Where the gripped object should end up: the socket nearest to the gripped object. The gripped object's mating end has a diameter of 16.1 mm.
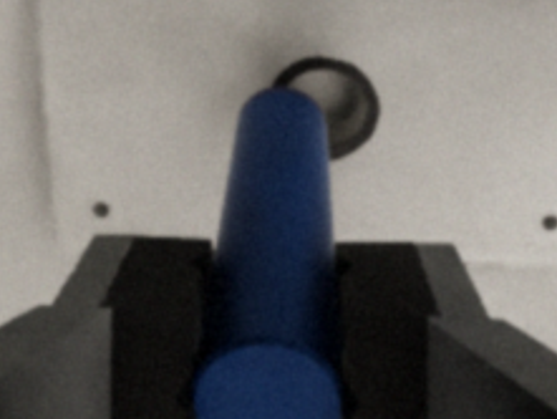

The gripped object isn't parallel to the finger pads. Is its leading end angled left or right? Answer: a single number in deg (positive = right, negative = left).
1
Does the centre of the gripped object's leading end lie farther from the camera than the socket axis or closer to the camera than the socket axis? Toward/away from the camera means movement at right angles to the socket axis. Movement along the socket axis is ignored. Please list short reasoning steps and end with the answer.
Leading end at (281, 126), socket at (323, 110)
Gap along the axis ≈ 9.8 mm
Pushed straight in, it lands at (282, 97)
Its miss has a component of 12.8 px closer to the camera
Scale that way ≈ 4.72 px/mm
Offset = 12.8 / 4.72 = 2.7 mm
So: Closer
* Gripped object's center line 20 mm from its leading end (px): (277, 202)
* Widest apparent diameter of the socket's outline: 88 px
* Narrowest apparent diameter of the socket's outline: 80 px
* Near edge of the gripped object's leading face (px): (280, 84)
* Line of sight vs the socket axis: 31 degrees
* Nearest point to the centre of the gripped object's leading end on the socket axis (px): (325, 140)
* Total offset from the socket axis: 8.2 mm
